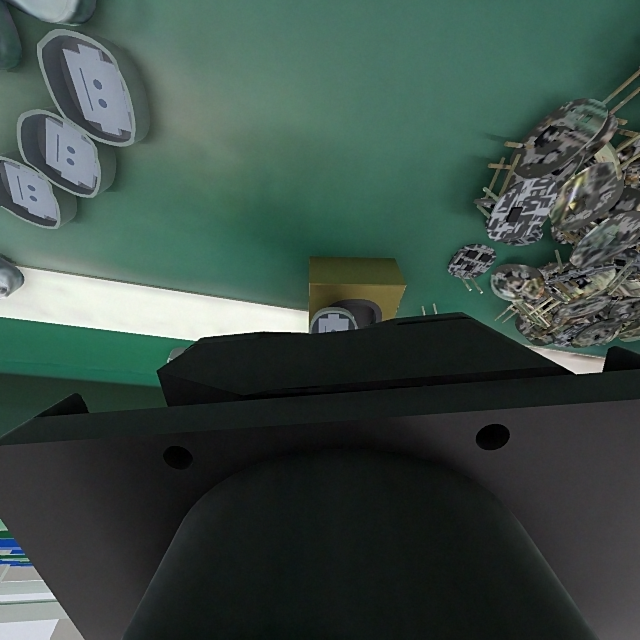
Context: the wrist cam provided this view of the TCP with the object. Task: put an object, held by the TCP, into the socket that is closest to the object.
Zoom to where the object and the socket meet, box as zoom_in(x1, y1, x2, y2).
zoom_in(240, 260, 410, 430)
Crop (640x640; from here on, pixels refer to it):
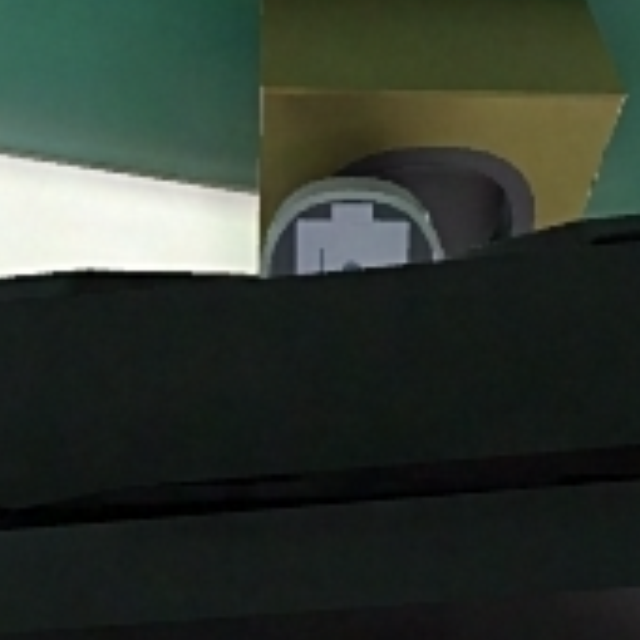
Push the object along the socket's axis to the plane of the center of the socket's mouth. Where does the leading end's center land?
(347, 225)
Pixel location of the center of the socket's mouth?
(418, 242)
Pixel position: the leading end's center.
(351, 273)
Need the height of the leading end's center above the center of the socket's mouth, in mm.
9.7 mm
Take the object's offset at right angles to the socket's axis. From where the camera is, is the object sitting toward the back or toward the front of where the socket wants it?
front
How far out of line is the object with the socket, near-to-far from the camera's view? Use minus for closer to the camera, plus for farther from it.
-5.7 mm
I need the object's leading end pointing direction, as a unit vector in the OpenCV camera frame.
[0.04, -0.25, 0.97]
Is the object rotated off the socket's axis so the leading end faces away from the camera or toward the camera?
Away
